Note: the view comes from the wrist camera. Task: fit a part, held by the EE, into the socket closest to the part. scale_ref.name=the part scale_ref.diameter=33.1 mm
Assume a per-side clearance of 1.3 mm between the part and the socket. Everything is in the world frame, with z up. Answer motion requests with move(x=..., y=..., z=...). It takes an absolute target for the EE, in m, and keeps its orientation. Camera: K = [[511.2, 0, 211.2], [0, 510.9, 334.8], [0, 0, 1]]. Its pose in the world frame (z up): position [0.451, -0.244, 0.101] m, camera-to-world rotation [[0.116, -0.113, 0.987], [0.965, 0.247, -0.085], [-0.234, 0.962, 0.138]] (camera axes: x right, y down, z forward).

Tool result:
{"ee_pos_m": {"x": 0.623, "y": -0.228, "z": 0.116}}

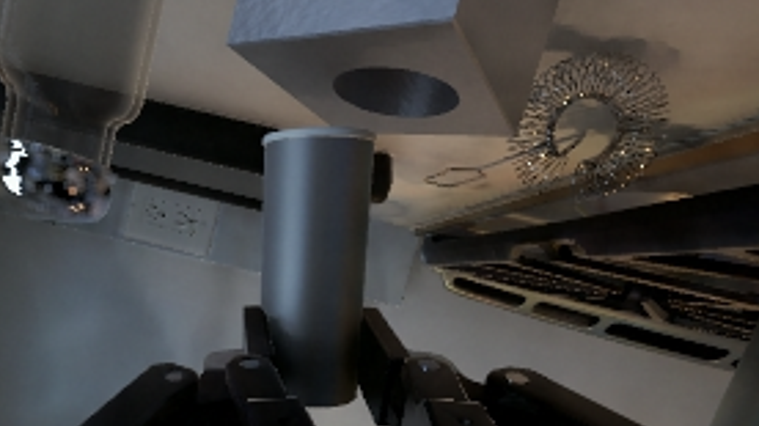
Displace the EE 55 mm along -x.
move(x=0.568, y=-0.228, z=0.116)
